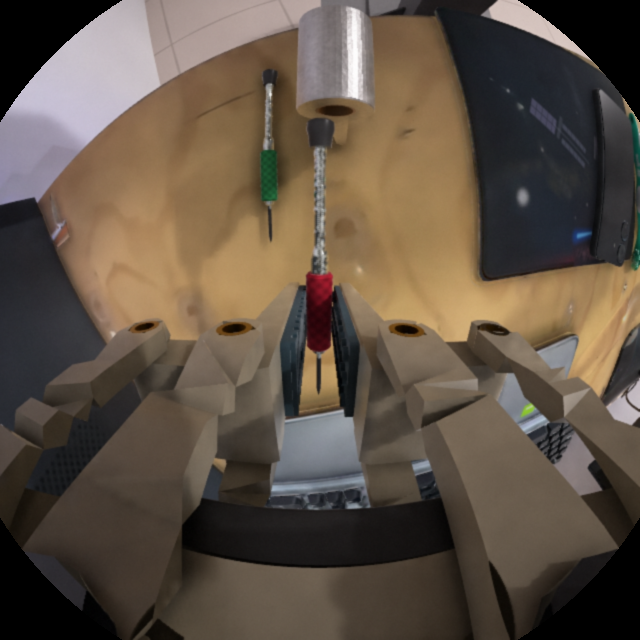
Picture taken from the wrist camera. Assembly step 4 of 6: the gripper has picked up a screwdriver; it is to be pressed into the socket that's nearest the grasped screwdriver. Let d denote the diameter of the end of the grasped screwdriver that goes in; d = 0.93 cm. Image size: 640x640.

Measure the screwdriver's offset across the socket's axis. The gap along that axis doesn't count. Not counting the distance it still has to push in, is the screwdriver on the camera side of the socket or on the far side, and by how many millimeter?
On the camera side, 4.2 mm.
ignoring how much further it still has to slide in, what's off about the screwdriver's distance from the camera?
it's too close
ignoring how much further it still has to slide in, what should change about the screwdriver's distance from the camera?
make it farther
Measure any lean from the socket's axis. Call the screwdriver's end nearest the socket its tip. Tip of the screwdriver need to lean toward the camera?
Yes
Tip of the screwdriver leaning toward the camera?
No
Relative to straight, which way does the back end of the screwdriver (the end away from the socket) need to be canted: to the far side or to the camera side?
Far side
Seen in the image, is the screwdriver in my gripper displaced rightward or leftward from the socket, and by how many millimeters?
Leftward, 5.1 mm
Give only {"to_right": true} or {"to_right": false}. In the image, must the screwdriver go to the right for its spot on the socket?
{"to_right": true}
